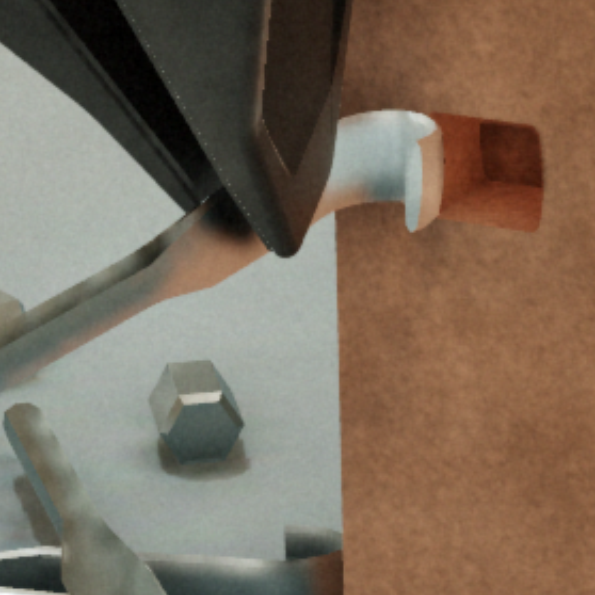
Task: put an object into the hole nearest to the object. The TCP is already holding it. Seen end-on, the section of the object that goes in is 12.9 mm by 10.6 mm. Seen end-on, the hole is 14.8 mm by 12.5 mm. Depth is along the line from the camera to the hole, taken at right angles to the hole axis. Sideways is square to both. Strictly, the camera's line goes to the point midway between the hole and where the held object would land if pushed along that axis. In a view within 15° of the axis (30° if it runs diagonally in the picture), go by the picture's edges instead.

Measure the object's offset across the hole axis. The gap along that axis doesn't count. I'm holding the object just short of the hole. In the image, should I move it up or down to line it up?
down

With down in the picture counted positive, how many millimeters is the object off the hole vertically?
-5.5 mm

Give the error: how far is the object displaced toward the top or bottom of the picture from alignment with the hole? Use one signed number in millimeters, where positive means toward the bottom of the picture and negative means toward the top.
-5.5 mm

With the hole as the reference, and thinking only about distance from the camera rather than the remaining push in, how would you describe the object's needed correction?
Closer to the camera

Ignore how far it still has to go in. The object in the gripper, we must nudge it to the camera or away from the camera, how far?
To the camera, 4.9 mm.

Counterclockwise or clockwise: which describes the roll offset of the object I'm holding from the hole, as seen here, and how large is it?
Clockwise, 3°.
